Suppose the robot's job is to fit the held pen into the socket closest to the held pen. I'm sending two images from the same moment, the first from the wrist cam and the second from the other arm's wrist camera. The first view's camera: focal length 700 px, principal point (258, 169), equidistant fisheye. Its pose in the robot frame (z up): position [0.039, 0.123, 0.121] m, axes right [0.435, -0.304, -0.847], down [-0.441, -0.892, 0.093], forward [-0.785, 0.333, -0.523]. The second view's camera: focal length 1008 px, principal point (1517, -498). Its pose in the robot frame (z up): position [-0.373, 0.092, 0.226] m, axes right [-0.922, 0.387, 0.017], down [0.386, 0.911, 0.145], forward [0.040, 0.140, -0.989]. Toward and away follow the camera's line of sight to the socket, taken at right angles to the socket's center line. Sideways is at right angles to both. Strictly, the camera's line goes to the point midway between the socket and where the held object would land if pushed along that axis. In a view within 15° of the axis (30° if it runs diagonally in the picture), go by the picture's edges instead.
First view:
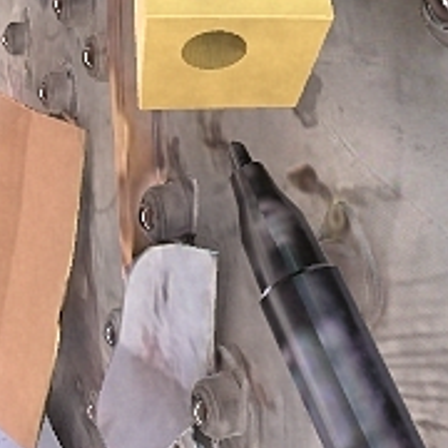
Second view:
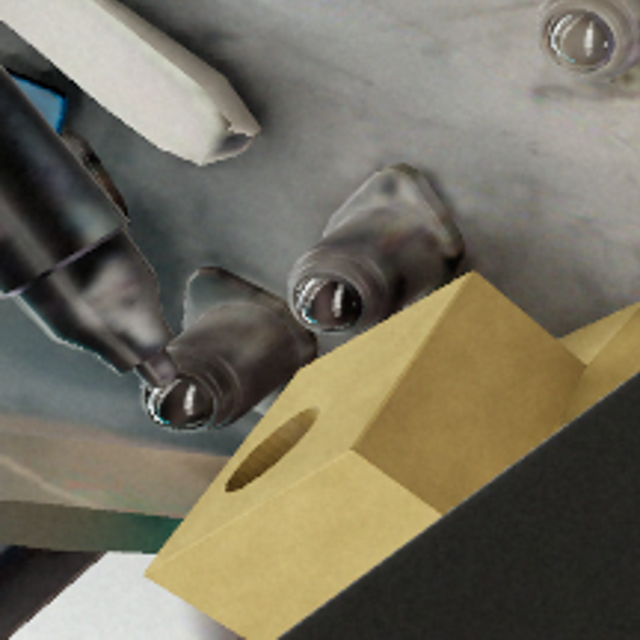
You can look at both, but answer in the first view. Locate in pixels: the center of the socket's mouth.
(214, 50)
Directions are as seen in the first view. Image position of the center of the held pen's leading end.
(232, 142)
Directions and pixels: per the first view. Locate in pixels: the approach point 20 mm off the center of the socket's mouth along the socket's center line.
(224, 135)
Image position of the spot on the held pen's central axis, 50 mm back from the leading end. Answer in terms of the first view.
(347, 389)
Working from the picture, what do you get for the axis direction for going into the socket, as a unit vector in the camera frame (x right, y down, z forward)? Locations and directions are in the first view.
[-0.13, -0.89, 0.43]
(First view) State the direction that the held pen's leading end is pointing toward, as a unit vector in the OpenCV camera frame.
[-0.39, -0.82, 0.42]
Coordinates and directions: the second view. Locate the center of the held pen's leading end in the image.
(170, 384)
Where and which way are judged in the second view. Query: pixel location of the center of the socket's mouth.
(273, 448)
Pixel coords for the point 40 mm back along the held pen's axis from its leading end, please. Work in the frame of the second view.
(33, 219)
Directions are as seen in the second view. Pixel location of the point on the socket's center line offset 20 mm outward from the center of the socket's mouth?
(191, 390)
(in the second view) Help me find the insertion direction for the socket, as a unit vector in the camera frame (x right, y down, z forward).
[0.38, 0.86, 0.33]
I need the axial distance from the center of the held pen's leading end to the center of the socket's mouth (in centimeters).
2.29 cm
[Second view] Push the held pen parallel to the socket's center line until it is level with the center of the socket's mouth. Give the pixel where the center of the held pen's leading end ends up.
(265, 450)
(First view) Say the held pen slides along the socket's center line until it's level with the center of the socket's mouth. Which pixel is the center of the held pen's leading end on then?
(220, 44)
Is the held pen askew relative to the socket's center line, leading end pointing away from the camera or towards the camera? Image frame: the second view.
Towards
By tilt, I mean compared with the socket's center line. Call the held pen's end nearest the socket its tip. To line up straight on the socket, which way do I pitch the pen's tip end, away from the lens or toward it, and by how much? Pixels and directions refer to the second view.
Away from the lens, 12.8°
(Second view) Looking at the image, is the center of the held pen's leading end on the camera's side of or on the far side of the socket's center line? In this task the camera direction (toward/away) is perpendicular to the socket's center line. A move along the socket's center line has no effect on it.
Far side
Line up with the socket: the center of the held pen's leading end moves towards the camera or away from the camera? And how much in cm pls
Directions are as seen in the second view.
Towards, 0.23 cm
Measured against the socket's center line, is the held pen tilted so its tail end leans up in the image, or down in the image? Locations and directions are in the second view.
Up
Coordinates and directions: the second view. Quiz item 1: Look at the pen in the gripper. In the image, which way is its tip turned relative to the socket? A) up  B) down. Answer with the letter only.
B
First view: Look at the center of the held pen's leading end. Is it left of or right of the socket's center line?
Right
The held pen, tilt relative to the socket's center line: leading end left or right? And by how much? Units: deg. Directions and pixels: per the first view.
Left, 15.4 deg
